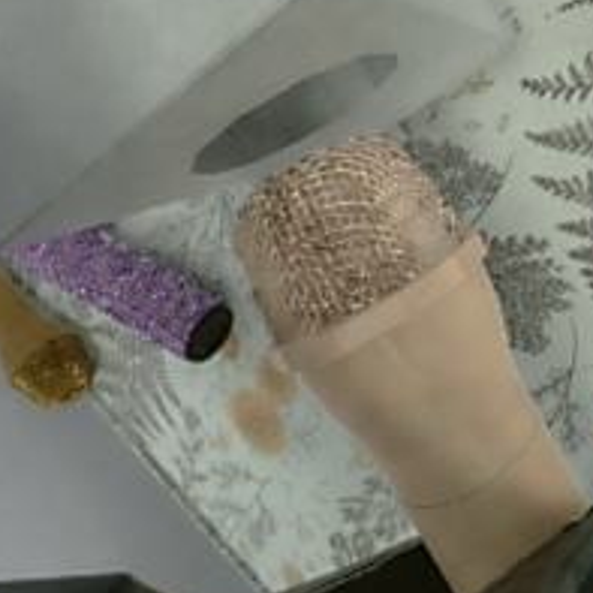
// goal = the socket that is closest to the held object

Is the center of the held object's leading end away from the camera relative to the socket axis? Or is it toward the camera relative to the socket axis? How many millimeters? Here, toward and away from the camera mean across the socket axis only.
Can't tell exactly from this view: somewhere between 7 mm toward and 6 mm away. I'd look again from closer, or from another side.
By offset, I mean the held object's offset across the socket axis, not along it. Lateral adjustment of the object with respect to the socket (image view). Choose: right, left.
Right
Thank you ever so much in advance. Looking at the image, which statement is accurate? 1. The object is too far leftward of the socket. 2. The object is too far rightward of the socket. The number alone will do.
1
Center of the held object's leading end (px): [300, 159]
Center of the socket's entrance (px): [299, 117]
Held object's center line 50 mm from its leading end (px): [415, 359]
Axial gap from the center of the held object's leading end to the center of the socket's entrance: 9 mm
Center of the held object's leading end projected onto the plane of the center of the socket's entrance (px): [280, 123]
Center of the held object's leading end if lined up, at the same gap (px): [319, 152]
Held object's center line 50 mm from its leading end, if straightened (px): [416, 359]
